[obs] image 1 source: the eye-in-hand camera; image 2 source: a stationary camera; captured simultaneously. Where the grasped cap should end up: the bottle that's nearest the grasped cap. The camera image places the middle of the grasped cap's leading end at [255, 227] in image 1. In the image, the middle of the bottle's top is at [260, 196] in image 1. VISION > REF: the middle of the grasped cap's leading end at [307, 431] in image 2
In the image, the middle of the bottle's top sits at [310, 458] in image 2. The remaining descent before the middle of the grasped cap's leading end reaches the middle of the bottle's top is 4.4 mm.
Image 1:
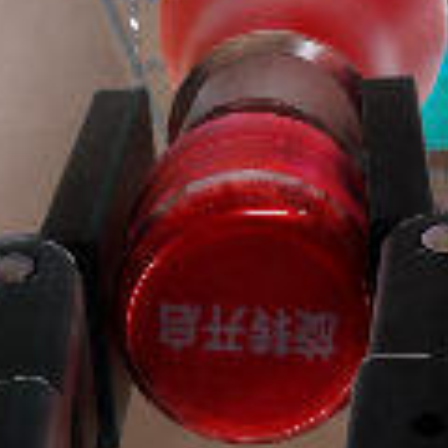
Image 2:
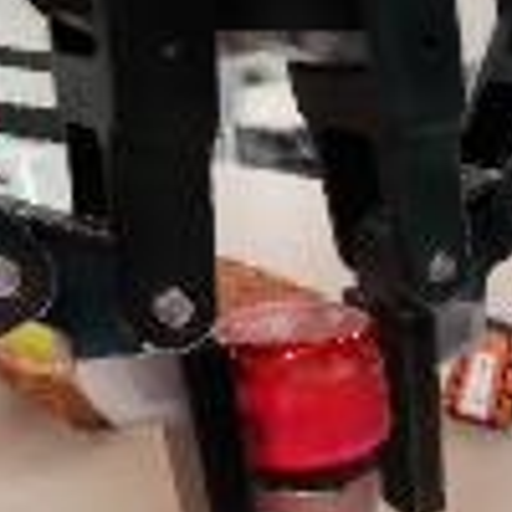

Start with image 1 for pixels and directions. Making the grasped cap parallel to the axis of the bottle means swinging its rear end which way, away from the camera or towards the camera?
Towards
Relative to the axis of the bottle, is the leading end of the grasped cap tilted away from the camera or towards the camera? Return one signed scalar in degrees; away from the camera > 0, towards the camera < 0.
-4
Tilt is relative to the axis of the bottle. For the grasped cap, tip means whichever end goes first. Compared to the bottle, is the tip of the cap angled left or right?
Left.
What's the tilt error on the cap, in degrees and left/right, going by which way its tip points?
5° left
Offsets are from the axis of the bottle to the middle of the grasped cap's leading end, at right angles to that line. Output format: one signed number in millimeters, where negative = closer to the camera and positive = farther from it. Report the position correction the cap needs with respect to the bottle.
-1.7
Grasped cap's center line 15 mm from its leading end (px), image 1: [250, 305]
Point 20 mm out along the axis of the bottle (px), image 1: [240, 280]
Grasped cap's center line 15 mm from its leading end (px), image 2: [294, 346]
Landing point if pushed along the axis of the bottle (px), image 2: [307, 453]
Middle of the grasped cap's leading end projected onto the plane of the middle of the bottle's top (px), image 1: [259, 211]
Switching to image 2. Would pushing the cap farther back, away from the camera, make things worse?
Yes
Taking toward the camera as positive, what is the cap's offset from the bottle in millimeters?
-1.7 mm
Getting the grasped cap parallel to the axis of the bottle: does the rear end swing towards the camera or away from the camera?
Towards
